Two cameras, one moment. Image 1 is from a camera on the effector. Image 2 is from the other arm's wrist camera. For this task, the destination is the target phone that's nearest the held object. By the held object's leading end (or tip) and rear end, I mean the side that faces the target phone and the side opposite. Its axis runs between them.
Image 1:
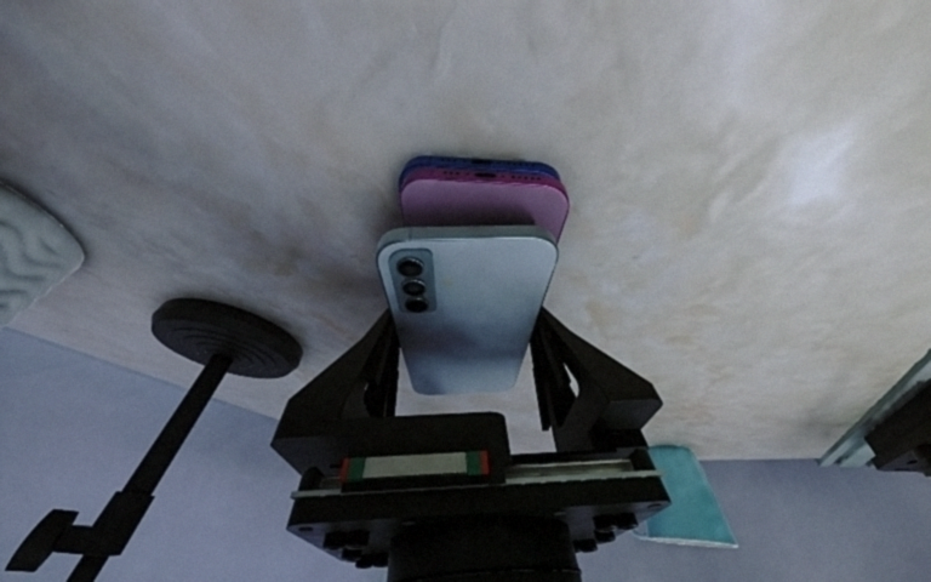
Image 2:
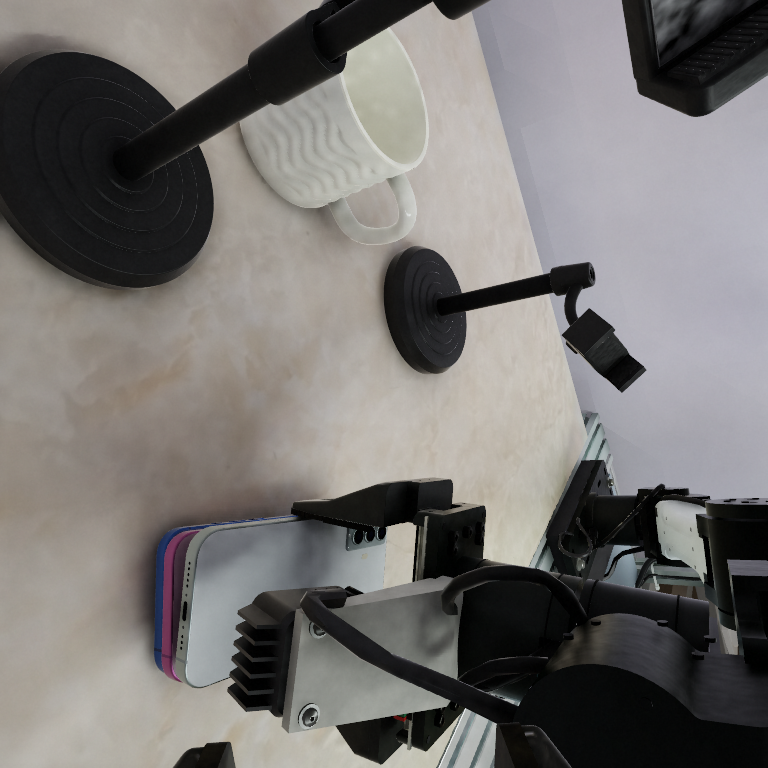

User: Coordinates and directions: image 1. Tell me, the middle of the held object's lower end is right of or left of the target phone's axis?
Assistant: Left
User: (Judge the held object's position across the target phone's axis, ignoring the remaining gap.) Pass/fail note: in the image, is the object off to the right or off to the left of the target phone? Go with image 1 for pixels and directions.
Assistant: Off to the left
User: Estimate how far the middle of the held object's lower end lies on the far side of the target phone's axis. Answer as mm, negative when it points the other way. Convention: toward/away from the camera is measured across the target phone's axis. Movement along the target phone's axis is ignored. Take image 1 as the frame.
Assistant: 8.4
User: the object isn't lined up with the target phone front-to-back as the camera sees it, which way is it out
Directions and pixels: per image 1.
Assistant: back, away from the camera
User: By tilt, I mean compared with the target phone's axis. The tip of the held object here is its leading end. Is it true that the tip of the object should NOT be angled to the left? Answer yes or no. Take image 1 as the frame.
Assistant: yes
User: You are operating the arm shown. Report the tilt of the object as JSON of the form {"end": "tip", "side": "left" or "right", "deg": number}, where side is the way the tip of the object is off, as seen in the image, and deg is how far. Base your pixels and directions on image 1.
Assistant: {"end": "tip", "side": "left", "deg": 8}
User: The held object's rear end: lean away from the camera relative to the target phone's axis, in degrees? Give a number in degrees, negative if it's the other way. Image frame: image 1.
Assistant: -1
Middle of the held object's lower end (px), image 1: [465, 330]
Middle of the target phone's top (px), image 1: [475, 297]
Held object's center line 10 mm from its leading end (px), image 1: [465, 346]
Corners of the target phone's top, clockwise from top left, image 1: [392, 174], [578, 186], [519, 361], [425, 353]
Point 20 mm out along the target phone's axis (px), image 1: [473, 327]
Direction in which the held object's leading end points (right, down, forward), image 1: [-0.05, -0.77, 0.64]
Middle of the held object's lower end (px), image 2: [295, 581]
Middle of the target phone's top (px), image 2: [284, 584]
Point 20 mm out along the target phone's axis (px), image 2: [309, 587]
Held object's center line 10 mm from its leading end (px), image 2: [309, 585]
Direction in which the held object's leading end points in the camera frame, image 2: [-0.81, -0.02, 0.59]
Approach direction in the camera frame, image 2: [-0.80, 0.11, 0.59]
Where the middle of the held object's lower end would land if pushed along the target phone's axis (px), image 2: [273, 578]
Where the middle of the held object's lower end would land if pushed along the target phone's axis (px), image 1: [467, 305]
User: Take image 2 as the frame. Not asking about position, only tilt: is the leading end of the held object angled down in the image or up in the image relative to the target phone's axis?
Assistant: Up
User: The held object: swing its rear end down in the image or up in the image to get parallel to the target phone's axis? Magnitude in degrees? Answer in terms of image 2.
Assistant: Up, 7°
